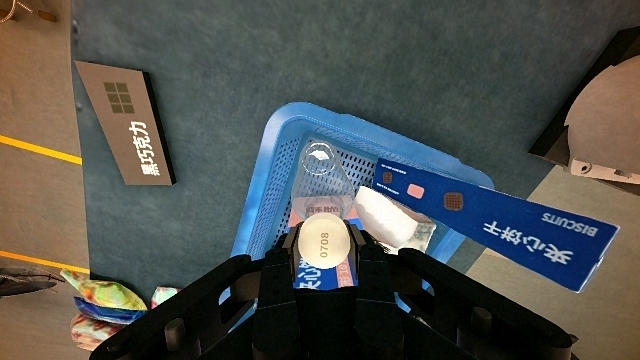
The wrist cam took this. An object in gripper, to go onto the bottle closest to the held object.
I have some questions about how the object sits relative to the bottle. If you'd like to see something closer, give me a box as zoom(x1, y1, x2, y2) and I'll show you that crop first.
zoom(280, 180, 380, 280)
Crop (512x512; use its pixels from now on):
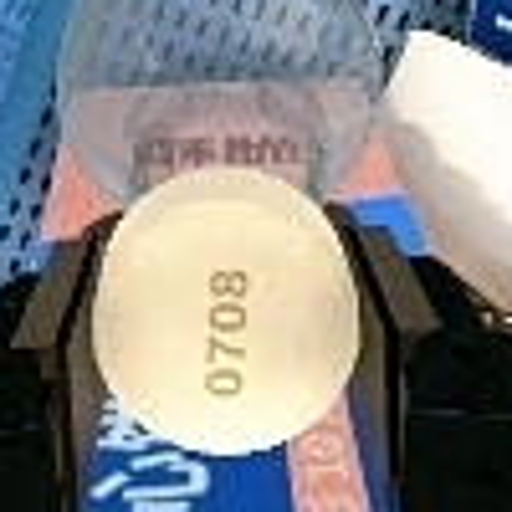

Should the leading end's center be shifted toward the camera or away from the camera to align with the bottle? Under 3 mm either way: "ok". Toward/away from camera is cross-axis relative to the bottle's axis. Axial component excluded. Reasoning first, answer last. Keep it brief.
Leading end at [224, 280], bottle at [230, 197]
Gap along the axis ≈ 7.0 mm
Pushed straight on, it lands at [222, 251]
Its miss has a component of 53.6 px away from the camera
Scale that way ≈ 5.56 px/mm
Offset = 53.6 / 5.56 = 9.6 mm
Final answer: Toward

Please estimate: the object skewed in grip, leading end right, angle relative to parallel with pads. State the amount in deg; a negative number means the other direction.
0

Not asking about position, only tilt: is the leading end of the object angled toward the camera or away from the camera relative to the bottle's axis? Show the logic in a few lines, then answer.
Leading end at [224, 280]
10 mm back along its center line: [225, 311]
If it were straight, that would be at [227, 325]
The difference has a component of 12.8 px toward the camera
At about 5.87 px/mm, that's 12.8 / 5.87 = 2.2 mm
Its tail end leans asin(2.2 / 10) = 13° that way, so its leading end points away from the camera
Final answer: Away
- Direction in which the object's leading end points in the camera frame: [0.00, -0.16, 0.99]
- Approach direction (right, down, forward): [-0.03, -0.37, 0.93]
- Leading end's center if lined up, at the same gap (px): [232, 224]
